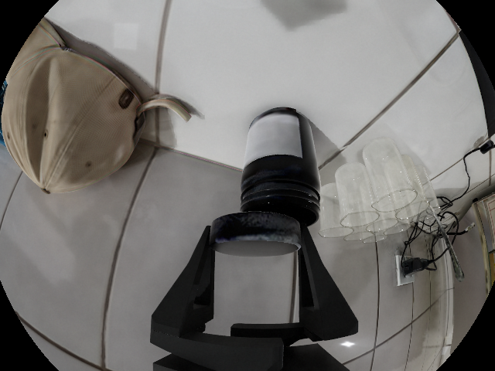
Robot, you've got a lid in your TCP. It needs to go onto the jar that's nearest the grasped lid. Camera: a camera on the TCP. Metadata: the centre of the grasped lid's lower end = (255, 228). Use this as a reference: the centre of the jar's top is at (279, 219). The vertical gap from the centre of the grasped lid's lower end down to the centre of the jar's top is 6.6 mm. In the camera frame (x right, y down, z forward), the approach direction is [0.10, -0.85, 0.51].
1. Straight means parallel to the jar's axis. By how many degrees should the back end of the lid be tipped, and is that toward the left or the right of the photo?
4°, toward the left.
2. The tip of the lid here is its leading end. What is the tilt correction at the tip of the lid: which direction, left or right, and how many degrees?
Right, 4°
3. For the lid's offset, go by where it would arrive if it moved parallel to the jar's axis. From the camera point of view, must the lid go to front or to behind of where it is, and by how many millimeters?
To front, 3 mm
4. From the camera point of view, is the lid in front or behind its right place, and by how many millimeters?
Behind, 3 mm
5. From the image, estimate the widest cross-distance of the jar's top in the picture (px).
79 px
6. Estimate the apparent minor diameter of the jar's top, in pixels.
29 px
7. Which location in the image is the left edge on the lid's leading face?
(212, 227)
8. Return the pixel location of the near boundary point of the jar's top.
(283, 202)
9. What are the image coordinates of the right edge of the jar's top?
(318, 221)
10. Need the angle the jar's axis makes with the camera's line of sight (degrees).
69 degrees
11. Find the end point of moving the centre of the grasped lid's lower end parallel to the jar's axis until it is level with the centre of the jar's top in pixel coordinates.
(256, 220)
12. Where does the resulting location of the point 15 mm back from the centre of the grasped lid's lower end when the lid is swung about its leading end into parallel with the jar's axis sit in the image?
(253, 248)
